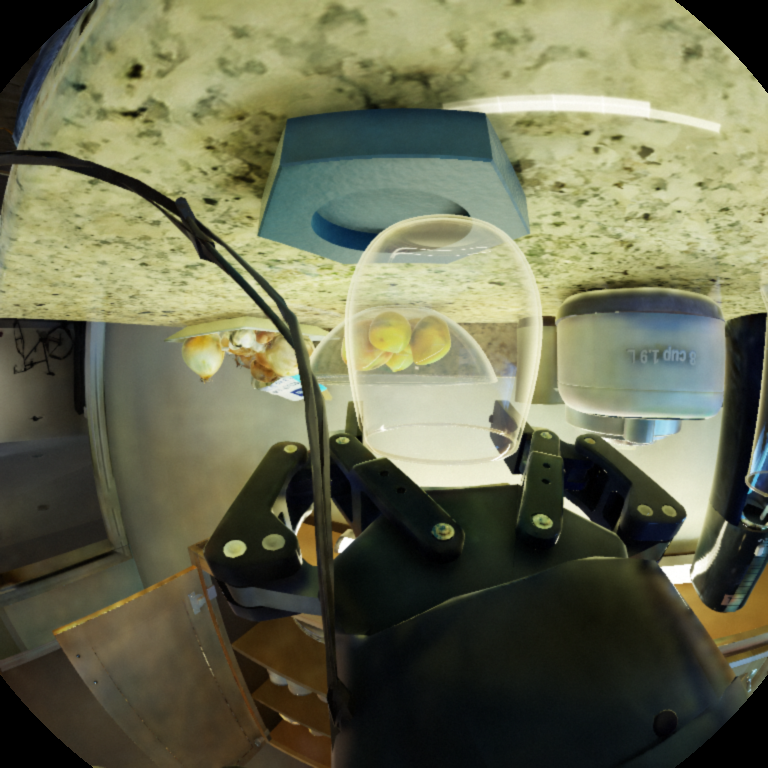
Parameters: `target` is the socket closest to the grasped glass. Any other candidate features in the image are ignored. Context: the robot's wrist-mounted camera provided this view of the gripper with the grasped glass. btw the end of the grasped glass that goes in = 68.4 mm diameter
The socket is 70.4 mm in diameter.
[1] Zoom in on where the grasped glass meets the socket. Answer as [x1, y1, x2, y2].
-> [90, 140, 560, 610]
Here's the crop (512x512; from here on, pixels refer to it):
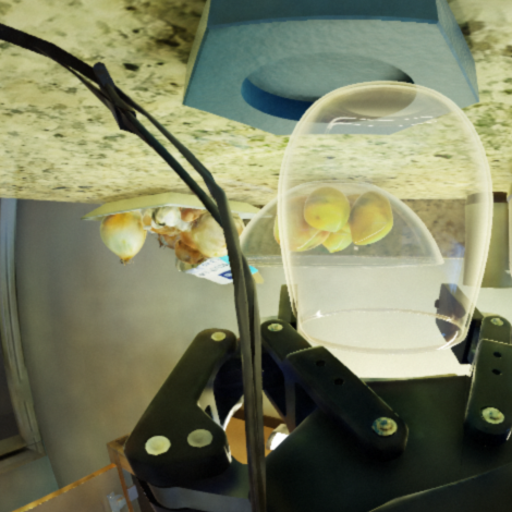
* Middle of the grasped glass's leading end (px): [384, 102]
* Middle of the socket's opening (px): [328, 95]
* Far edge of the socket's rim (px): [334, 123]
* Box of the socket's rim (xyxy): [240, 52, 416, 123]
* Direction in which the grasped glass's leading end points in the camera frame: [0.01, -1.00, -0.09]
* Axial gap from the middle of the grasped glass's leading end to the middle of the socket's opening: 2.8 mm
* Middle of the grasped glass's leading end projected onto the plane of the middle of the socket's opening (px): [384, 96]
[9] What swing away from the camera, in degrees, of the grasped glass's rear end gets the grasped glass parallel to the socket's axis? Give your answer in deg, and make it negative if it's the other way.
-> -2
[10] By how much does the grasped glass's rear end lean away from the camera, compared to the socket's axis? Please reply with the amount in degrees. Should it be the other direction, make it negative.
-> 2
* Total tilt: 2°
